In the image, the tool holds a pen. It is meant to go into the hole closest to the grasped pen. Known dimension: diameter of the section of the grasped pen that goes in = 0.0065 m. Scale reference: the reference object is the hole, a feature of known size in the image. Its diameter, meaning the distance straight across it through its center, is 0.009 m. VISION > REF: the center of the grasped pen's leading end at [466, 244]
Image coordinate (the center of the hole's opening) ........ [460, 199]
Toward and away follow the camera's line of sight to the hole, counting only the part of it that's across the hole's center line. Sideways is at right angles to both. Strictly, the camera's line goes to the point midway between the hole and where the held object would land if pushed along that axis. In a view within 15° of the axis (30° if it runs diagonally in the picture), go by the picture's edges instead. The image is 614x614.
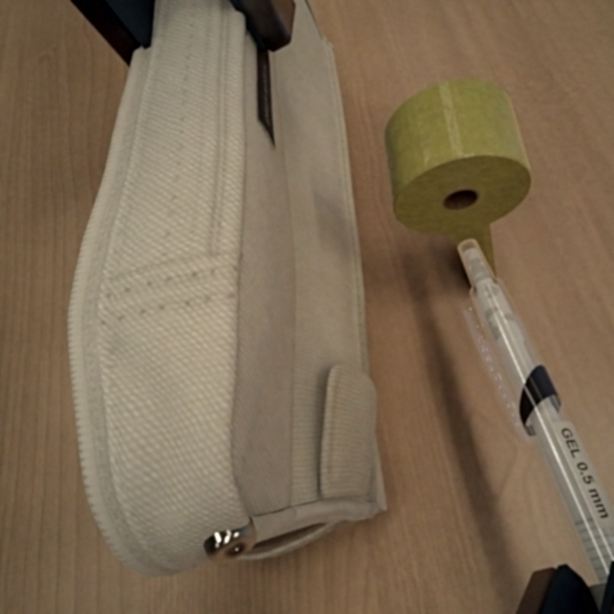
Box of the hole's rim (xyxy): [444, 190, 477, 208]
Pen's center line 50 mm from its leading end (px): [537, 401]
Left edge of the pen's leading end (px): [457, 248]
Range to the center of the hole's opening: 14.9 cm
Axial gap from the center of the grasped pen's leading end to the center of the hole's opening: 9.0 mm
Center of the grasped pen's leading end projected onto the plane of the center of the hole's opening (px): [461, 218]
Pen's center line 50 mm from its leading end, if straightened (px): [501, 414]
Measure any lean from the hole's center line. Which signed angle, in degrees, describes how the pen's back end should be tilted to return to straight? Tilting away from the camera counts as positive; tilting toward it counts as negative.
+7°
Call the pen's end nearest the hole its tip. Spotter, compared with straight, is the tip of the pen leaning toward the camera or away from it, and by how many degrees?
Away from the camera, 7°
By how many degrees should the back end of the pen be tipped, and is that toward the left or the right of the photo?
10°, toward the left.
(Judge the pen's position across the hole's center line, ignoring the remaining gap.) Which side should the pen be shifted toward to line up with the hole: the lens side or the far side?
the lens side
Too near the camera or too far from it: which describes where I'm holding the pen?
Too far from it.
